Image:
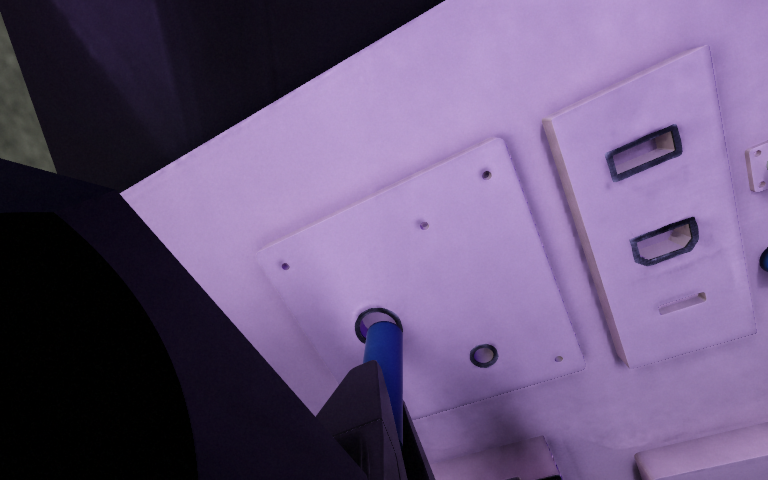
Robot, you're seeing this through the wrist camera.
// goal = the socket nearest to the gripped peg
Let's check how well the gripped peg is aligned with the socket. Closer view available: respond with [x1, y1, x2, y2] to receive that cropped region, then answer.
[330, 300, 430, 400]
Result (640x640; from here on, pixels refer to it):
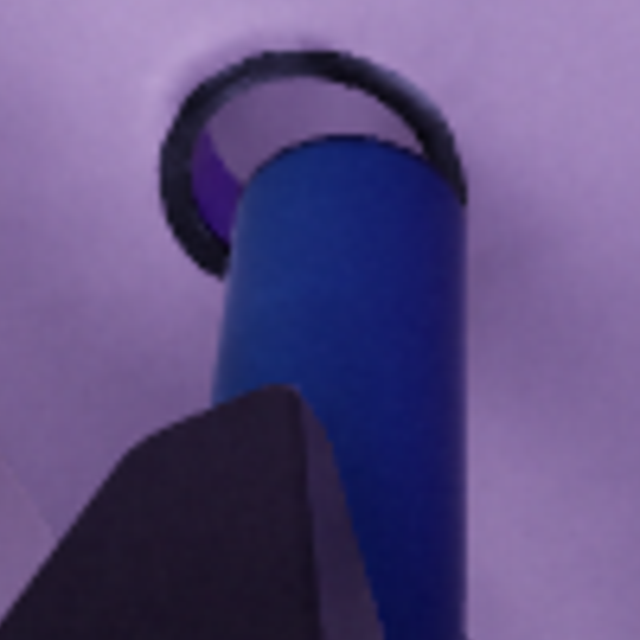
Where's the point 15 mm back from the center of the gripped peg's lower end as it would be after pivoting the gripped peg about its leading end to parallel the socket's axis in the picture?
(332, 368)
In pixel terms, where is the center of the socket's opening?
(309, 183)
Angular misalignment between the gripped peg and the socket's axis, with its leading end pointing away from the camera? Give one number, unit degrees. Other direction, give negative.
-6.0
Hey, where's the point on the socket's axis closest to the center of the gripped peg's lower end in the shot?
(304, 213)
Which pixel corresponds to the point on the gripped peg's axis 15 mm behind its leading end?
(339, 388)
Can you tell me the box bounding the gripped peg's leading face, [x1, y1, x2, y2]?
[236, 129, 466, 306]
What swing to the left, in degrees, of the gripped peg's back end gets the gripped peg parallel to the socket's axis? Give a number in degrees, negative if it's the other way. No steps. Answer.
2.3
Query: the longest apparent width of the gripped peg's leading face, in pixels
230 px
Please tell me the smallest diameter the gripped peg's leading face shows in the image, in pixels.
176 px
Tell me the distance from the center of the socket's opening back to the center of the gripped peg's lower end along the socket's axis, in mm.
4 mm
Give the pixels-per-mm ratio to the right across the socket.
14.2
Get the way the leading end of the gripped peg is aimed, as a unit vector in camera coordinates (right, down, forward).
[0.05, -0.44, 0.90]
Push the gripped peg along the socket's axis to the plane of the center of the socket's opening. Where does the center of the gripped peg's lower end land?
(355, 189)
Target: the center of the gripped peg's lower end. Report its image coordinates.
(351, 219)
